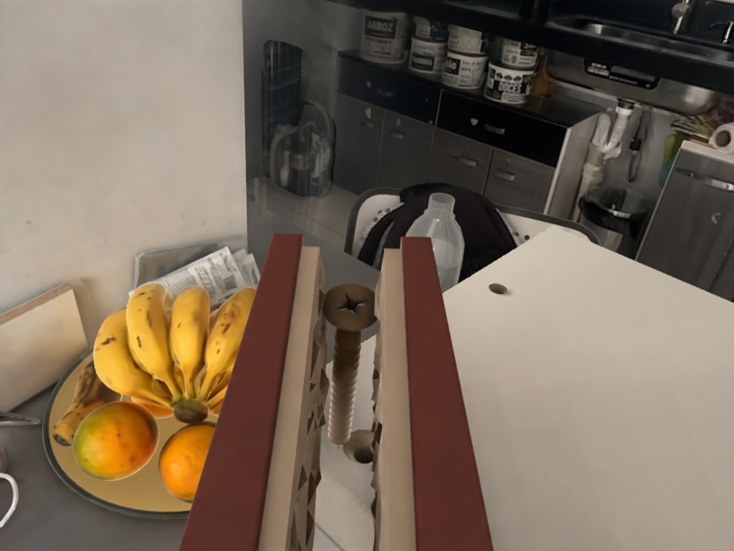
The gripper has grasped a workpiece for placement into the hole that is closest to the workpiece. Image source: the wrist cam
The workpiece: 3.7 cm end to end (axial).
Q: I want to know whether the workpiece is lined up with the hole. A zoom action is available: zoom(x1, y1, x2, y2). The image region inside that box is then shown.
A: zoom(230, 250, 480, 500)
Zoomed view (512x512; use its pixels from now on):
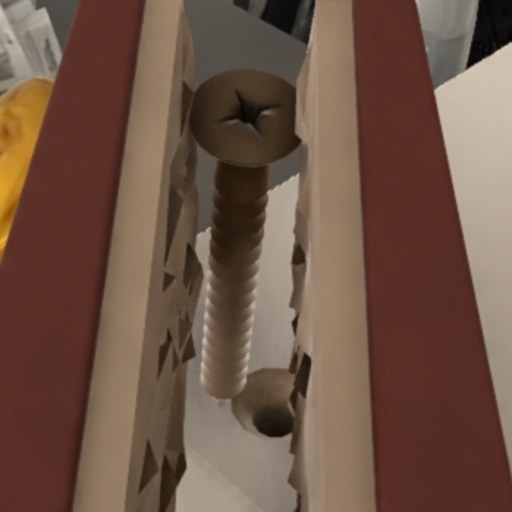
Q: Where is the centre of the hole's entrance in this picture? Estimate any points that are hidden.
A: (276, 403)
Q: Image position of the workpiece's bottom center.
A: (220, 408)
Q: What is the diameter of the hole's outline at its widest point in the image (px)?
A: 79 px
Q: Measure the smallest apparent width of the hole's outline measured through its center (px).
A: 61 px
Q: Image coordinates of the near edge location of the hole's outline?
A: (273, 435)
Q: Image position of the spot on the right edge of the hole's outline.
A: (316, 408)
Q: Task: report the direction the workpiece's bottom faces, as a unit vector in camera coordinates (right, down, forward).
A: [-0.08, 0.69, 0.72]
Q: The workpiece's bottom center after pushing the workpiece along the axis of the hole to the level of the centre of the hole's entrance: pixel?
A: (219, 414)
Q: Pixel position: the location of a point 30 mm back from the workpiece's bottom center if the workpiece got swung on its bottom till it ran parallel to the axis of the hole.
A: (249, 109)
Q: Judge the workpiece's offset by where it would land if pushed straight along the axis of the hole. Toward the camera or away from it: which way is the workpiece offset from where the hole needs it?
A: Toward
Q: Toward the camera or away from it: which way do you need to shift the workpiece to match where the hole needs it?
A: Away
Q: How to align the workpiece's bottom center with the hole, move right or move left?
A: right
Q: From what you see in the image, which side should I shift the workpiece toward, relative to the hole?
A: The right
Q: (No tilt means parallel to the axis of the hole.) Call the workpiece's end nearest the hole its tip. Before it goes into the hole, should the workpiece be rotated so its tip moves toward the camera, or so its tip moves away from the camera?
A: It should be rotated so its tip moves toward the camera.
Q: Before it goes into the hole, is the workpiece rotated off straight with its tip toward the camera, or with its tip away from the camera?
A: It's rotated with its tip away from the camera.
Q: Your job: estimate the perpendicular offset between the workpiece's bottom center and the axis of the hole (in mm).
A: 5 mm
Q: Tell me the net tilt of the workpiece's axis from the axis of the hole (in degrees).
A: 13°
